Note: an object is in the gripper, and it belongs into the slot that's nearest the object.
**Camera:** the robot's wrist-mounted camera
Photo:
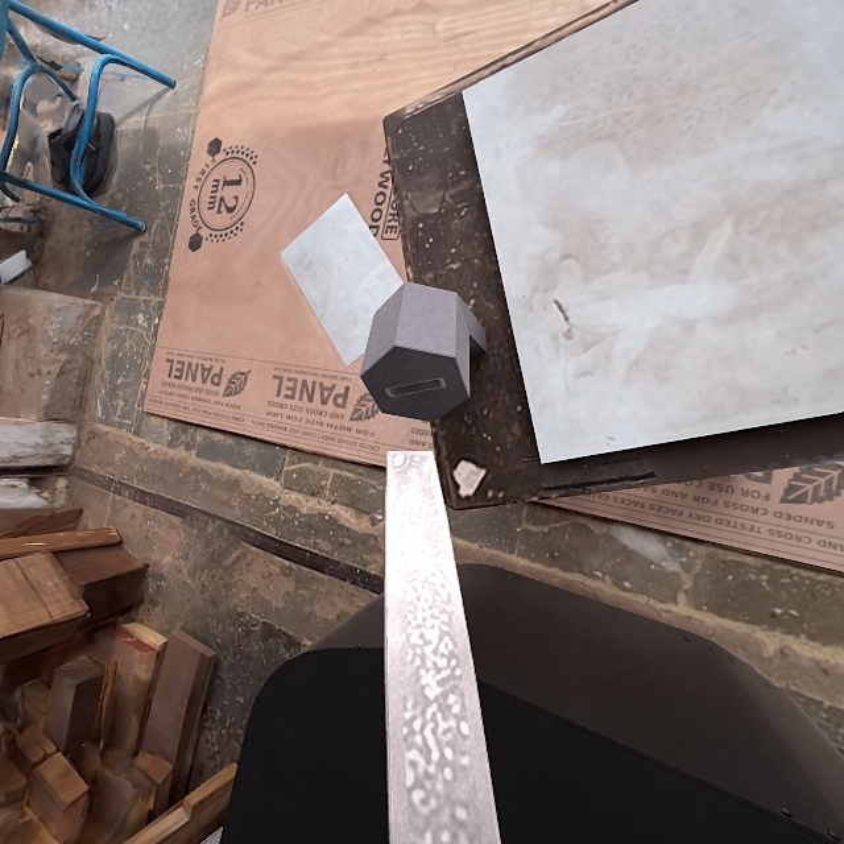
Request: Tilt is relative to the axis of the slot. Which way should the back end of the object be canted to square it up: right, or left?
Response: It should be canted left.
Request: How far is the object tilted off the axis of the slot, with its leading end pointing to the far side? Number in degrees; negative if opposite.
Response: -1.3
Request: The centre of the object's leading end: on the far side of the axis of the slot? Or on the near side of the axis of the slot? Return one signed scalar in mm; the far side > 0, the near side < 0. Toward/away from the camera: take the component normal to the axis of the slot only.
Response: 6.4
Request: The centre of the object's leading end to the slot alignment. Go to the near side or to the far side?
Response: near side
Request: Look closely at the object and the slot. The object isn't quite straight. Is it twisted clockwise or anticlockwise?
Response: clockwise
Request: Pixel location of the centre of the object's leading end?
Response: (410, 452)
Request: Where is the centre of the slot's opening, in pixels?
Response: (415, 387)
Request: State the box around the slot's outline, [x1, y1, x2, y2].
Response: [388, 378, 442, 396]
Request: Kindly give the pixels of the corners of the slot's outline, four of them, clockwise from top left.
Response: (388, 388), (439, 378), (442, 386), (392, 396)
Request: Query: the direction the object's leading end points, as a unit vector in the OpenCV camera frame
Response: [-0.10, -0.79, 0.61]
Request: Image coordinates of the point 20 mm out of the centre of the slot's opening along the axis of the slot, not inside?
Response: (411, 421)
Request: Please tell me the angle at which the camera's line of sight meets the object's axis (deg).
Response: 56.7°
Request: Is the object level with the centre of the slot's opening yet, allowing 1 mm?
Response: no
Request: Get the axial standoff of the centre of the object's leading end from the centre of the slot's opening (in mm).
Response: 31.8 mm
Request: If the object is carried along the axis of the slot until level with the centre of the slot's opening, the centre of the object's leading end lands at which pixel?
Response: (416, 397)
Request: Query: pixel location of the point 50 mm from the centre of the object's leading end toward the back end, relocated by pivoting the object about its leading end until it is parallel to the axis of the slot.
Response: (397, 572)
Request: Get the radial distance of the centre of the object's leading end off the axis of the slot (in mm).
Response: 6.5 mm
